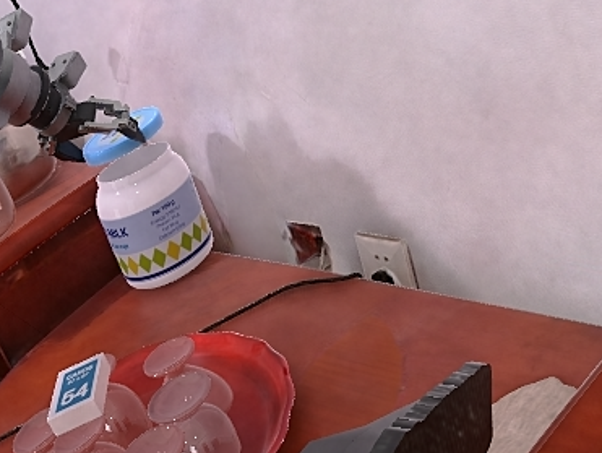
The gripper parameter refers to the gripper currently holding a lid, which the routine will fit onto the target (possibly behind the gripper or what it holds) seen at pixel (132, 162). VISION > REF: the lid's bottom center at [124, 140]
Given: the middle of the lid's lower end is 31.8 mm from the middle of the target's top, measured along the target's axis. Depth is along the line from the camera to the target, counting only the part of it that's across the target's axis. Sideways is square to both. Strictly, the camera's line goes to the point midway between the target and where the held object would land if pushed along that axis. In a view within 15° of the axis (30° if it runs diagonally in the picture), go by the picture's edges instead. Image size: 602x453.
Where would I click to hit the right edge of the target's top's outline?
[169, 144]
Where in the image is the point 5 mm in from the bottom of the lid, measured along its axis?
[123, 137]
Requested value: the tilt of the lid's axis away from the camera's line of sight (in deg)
74
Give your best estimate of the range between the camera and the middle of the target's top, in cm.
120.5 cm
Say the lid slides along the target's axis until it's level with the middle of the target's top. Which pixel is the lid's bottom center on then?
[132, 162]
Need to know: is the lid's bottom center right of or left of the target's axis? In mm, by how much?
0.6 mm left
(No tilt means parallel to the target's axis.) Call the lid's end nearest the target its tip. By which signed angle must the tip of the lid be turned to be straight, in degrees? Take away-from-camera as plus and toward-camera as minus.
-3°
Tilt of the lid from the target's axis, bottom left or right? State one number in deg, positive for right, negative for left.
3
